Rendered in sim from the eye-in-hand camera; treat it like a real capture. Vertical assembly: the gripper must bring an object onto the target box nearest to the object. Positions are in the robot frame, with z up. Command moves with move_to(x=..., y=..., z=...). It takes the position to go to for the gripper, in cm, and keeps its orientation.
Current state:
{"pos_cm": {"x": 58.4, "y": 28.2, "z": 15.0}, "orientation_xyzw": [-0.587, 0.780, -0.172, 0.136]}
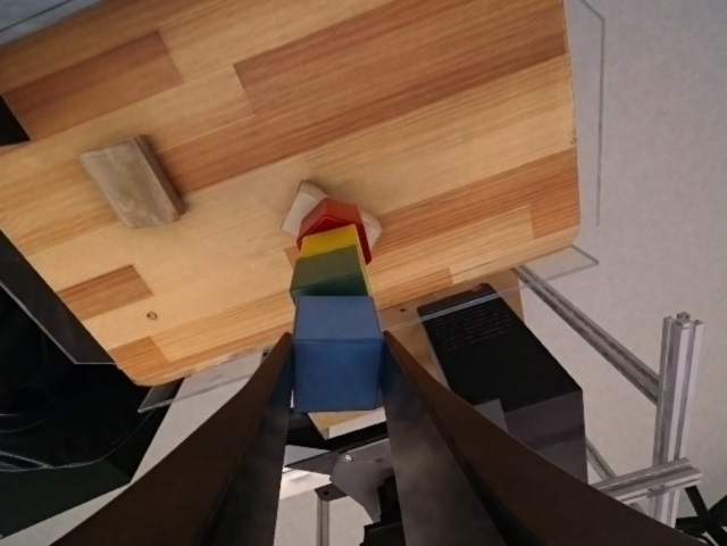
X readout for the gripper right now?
58.4

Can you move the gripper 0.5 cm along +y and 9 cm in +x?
move_to(x=67.4, y=28.7, z=15.0)

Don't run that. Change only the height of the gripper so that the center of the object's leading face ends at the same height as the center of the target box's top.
move_to(x=58.4, y=28.2, z=14.6)
